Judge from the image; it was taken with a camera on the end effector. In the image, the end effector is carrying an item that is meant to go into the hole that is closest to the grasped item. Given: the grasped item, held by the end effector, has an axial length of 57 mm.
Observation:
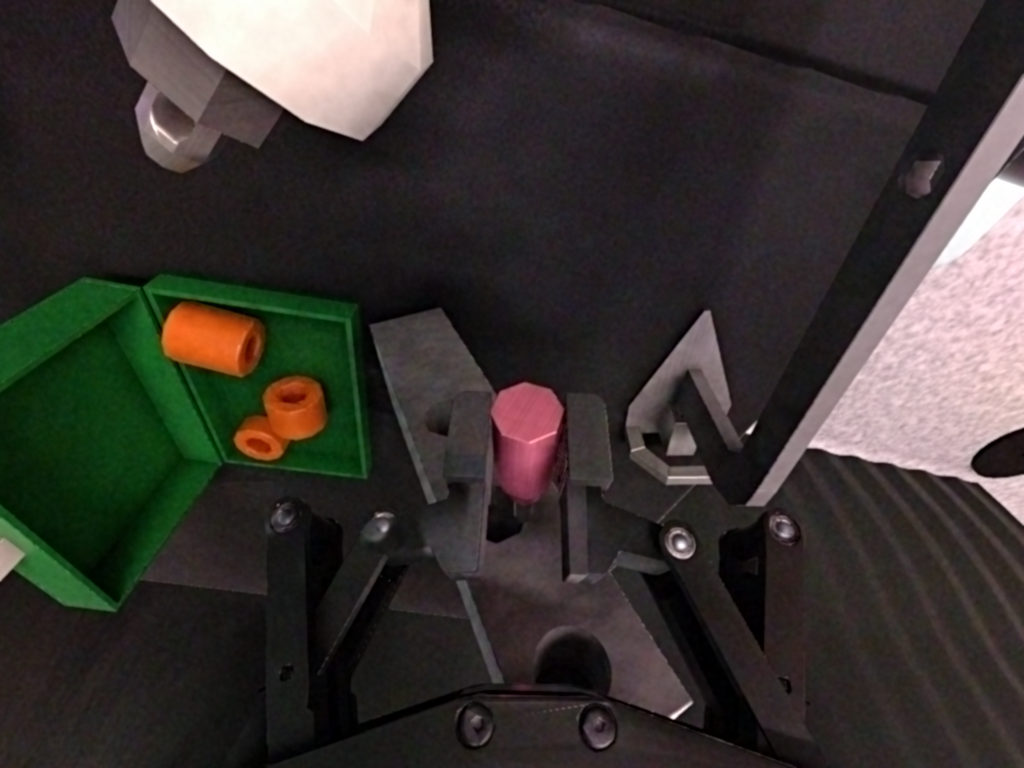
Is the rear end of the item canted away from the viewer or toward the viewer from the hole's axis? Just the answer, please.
Toward
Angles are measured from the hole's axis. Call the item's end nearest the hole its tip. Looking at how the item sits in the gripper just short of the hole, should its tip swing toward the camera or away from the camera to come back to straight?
Its tip should swing 8.8° toward the camera.
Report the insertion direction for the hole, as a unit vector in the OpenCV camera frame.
[0.02, 0.74, 0.67]
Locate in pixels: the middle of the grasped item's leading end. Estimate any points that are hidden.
[523, 519]
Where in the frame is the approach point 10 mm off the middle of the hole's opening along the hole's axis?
[494, 494]
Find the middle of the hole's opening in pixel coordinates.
[496, 512]
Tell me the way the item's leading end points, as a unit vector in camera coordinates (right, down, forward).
[0.01, 0.63, 0.78]
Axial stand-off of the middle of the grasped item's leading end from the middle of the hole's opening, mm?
1 mm
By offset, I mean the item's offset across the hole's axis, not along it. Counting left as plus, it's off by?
-8 mm
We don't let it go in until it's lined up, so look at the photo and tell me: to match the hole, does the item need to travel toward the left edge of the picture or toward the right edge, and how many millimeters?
Toward the left edge, 8 mm
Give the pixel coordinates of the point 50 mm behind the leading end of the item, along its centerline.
[526, 429]
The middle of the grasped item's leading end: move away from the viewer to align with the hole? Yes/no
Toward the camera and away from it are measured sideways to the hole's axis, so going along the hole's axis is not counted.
Yes
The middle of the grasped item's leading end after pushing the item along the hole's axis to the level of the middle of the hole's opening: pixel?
[523, 520]
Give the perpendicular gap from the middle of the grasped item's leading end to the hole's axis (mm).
9 mm
